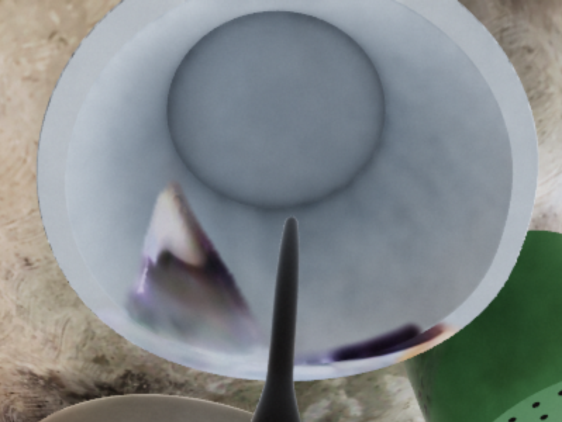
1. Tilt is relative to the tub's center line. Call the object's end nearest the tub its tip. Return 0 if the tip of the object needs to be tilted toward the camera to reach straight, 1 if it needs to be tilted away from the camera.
0
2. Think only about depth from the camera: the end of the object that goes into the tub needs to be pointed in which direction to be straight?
Toward the camera
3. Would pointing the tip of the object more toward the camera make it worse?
No
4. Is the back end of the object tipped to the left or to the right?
left
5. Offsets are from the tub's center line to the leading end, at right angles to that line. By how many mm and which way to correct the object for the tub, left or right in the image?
1.4 mm right
